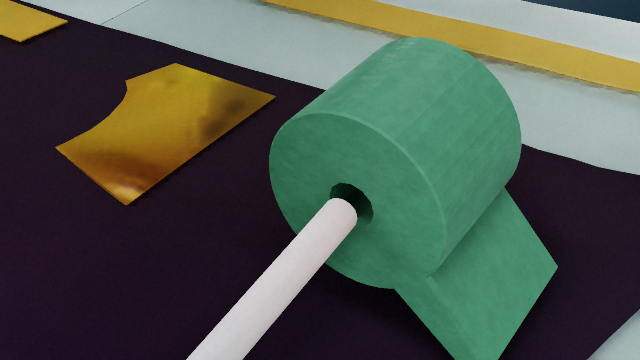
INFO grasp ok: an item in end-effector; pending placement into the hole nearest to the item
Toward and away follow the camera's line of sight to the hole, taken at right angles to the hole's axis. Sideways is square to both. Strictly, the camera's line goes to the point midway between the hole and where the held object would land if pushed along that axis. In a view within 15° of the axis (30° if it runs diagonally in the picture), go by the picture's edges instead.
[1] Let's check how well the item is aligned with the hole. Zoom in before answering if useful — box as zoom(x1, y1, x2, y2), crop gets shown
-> zoom(280, 160, 400, 280)
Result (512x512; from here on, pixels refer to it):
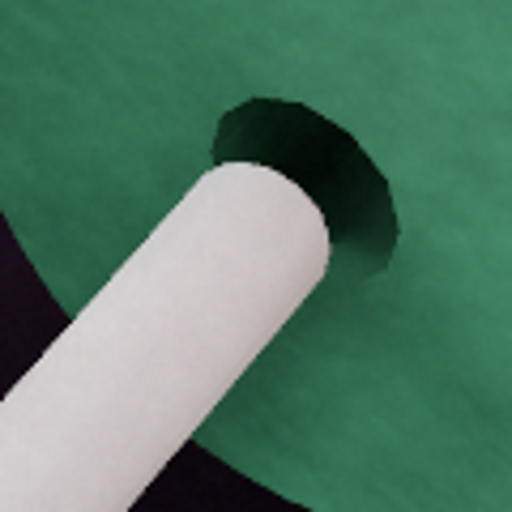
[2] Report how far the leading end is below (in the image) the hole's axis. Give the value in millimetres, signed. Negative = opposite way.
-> -0.3
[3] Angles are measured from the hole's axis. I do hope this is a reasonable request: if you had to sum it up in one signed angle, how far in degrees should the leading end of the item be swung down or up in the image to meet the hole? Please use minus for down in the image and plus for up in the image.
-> -4°
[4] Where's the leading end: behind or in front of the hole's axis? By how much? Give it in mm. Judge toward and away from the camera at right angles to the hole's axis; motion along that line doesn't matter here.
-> Behind, 0.4 mm
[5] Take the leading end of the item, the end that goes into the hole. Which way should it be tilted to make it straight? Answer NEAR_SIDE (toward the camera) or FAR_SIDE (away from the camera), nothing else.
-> FAR_SIDE
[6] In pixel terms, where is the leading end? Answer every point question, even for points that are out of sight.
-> (273, 213)
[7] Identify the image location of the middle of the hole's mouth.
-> (303, 192)
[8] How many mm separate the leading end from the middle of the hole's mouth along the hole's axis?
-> 2.3 mm
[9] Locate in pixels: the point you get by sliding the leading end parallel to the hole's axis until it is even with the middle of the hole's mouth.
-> (296, 191)
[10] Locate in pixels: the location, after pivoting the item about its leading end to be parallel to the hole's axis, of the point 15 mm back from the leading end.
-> (117, 367)
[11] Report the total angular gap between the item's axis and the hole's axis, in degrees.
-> 7°
